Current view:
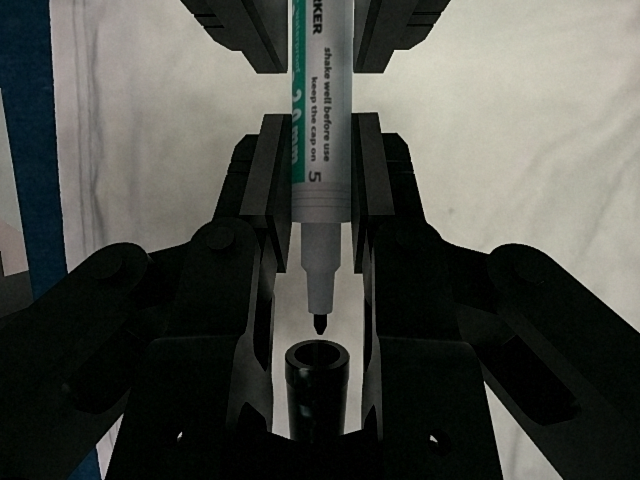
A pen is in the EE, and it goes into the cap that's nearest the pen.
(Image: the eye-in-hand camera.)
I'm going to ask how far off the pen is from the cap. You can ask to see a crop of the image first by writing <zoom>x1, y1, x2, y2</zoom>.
<zoom>230, 210, 420, 400</zoom>
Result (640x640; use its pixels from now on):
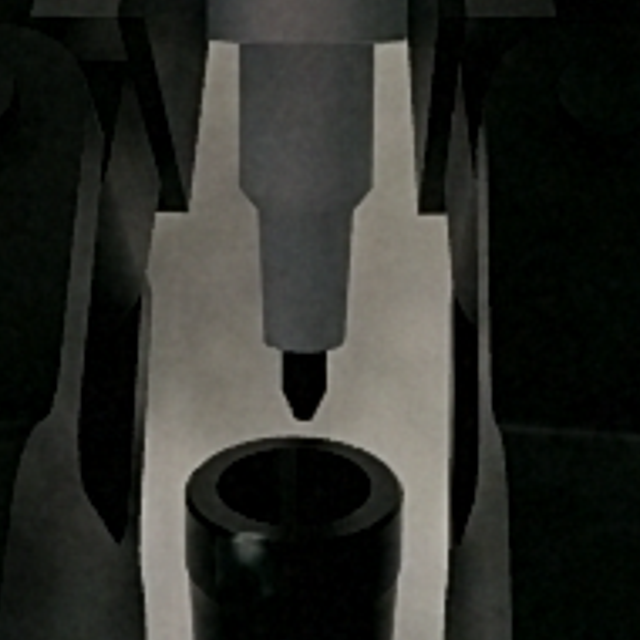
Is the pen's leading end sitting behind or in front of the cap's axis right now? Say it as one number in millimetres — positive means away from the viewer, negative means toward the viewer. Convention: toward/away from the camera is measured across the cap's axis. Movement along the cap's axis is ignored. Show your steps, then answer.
Leading end at [303, 418], cap at [294, 484]
Gap along the axis ≈ 0.6 mm
Pushed straight in, it lands at [303, 425]
Its miss has a component of 58.1 px away from the viewer
Scale that way ≈ 6.01 px/mm
Offset = 58.1 / 6.01 = 9.7 mm
Answer: 9.7
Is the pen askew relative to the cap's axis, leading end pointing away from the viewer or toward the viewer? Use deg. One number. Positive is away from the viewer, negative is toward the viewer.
-6
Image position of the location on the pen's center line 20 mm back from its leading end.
[305, 181]
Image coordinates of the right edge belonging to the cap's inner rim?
[371, 484]
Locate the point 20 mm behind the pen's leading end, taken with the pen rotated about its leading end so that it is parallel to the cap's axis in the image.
[305, 186]
